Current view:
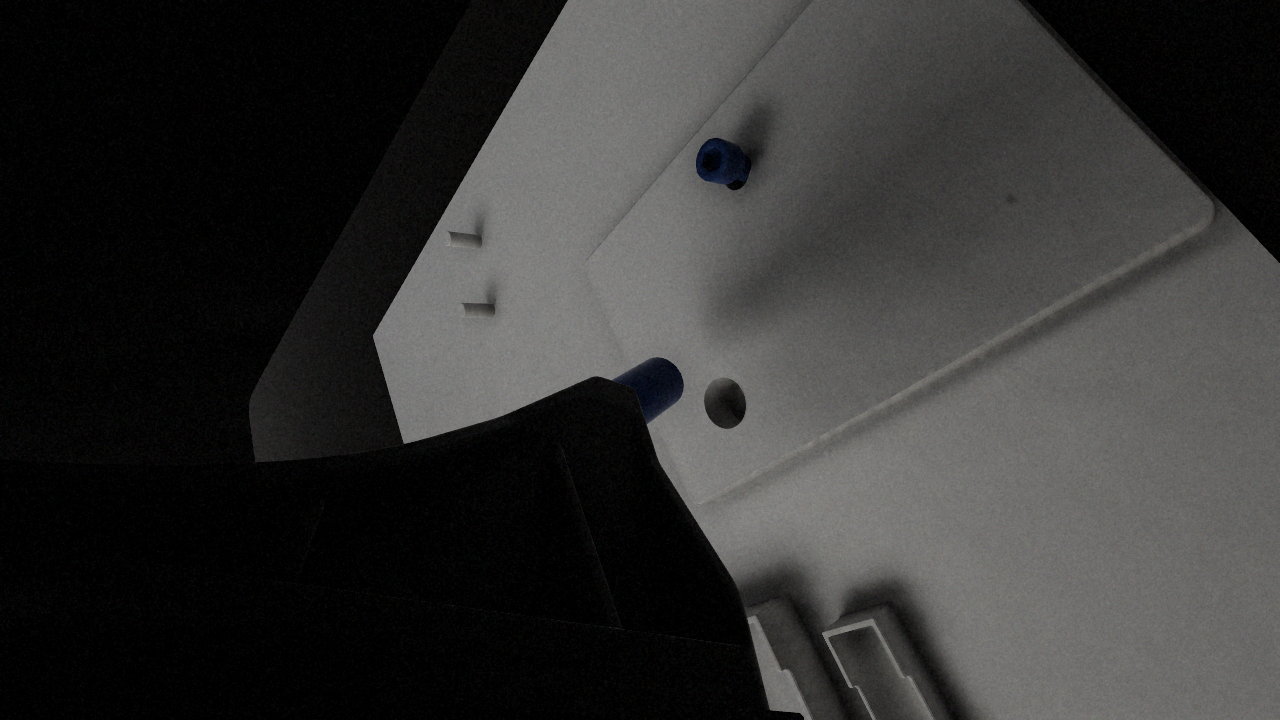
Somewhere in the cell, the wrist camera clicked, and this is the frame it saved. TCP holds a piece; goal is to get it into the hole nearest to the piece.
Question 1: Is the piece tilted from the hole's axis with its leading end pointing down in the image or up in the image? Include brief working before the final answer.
Leading end at (661,381)
10 mm back along its center line: (644,392)
If it were straight, that would be at (637,383)
The difference has a component of 9.4 px down in the image
At about 3.48 px/mm, that's 9.4 / 3.48 = 2.7 mm
Its back end leans asin(2.7 / 10) = 16° that way, so its leading end points up in the image
=> up

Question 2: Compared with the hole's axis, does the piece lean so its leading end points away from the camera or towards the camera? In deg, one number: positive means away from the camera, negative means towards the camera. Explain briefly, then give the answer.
Leading end at (661,381)
10 mm back along its center line: (644,392)
If it were straight, that would be at (637,383)
The difference has a component of 4.2 px towards the camera
At about 2.47 px/mm, that's 4.2 / 2.47 = 1.7 mm
Its back end leans asin(1.7 / 10) = 10° that way, so its leading end points away from the camera
=> 10

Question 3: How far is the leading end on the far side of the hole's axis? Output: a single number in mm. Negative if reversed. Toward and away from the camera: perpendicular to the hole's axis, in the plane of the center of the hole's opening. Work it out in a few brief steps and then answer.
Leading end at (661,381), hole at (724,403)
Gap along the axis ≈ 25.4 mm
Pushed straight in, it lands at (712,376)
Its miss has a component of 7.8 px away from the camera
Scale that way ≈ 2.44 px/mm
Offset = 7.8 / 2.44 = 3.2 mm
=> 3.2
